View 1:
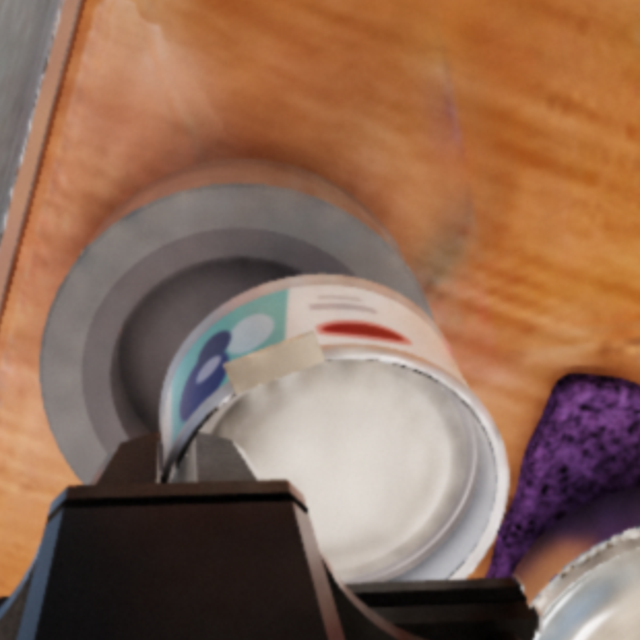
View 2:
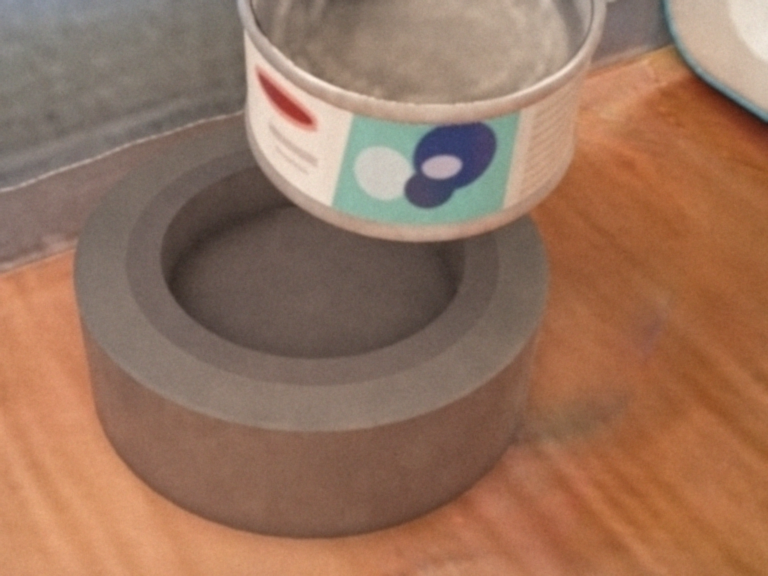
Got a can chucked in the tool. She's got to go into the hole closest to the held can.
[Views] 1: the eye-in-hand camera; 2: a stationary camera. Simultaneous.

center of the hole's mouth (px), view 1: x=239, y=381
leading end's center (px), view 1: x=311, y=409
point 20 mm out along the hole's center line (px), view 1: x=237, y=415
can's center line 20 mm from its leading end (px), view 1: x=325, y=465
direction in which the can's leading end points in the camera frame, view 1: [-0.08, -0.39, 0.92]
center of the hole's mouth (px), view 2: x=314, y=249
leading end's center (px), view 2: x=410, y=119
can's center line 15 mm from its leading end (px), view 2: x=415, y=61
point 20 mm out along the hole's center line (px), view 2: x=315, y=177
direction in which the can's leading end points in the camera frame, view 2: [-0.04, 0.62, 0.78]
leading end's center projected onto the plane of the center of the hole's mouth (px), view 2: x=399, y=260
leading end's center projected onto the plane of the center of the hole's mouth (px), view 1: x=303, y=345
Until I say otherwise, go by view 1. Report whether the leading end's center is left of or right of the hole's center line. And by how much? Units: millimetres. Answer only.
16.7 mm right
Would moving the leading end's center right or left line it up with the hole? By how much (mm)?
16.7 mm left
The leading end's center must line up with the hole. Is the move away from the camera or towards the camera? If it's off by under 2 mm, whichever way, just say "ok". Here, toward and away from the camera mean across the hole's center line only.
away
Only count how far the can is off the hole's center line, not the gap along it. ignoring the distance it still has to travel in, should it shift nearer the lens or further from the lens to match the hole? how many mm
further from the lens, 9.5 mm
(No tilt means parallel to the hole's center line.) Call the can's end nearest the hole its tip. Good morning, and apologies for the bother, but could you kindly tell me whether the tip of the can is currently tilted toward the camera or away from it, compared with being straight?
Toward
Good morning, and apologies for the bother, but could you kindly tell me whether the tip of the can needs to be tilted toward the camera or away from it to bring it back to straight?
Away
